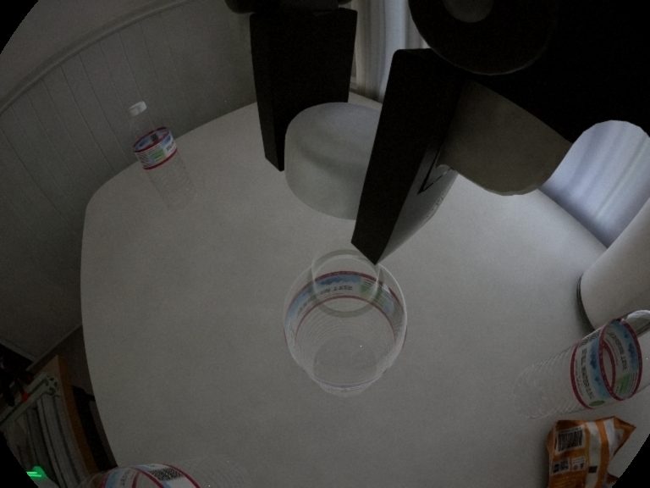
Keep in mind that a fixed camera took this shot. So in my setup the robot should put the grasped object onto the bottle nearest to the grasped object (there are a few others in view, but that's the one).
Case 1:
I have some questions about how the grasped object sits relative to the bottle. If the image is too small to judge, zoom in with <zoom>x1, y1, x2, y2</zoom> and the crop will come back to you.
<zoom>150, 40, 460, 350</zoom>
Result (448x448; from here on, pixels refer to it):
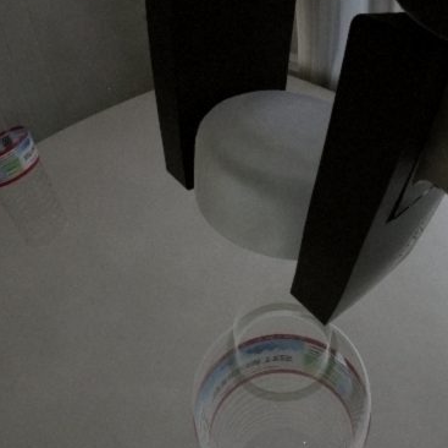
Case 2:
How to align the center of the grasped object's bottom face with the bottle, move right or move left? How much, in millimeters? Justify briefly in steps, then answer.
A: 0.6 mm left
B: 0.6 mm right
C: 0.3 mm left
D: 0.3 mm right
Lower end at x=285, y=192, bottle at x=282, y=325
Gap along the axis ≈ 35.2 mm
Pushed straight on, it lands at x=285, y=318
Its miss has a component of 2.8 px right
Scale that way ≈ 4.42 px/mm
Offset = 2.8 / 4.42 = 0.6 mm
Answer: A
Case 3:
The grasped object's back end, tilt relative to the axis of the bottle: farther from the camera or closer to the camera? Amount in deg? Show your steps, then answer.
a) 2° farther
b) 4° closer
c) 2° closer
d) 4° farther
Lower end at x=285, y=192
10 mm back along its center line: x=296, y=139
If it were straight, that would be at x=284, y=136
The difference has a component of 2.2 px closer to the camera
At about 3.33 px/mm, that's 2.2 / 3.33 = 0.7 mm
Its back end leans asin(0.7 / 10) = 4° that way, so its lower end points farther from the camera
Answer: b
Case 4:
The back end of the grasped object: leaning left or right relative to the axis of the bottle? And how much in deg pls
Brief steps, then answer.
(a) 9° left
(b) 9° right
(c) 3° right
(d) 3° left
Lower end at x=285, y=192
10 mm back along its center line: x=296, y=139
If it were straight, that would be at x=284, y=136
The difference has a component of 11.5 px right
At about 7.16 px/mm, that's 11.5 / 7.16 = 1.6 mm
Its back end leans asin(1.6 / 10) = 9° that way, so its lower end points left
Answer: b
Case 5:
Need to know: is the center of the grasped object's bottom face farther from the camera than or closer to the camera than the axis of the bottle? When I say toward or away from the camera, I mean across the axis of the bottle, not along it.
farther
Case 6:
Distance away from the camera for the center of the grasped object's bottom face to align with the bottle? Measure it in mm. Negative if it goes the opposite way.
-2.0
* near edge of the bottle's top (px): x=281, y=371
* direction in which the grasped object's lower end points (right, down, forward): [-0.09, 0.55, 0.83]
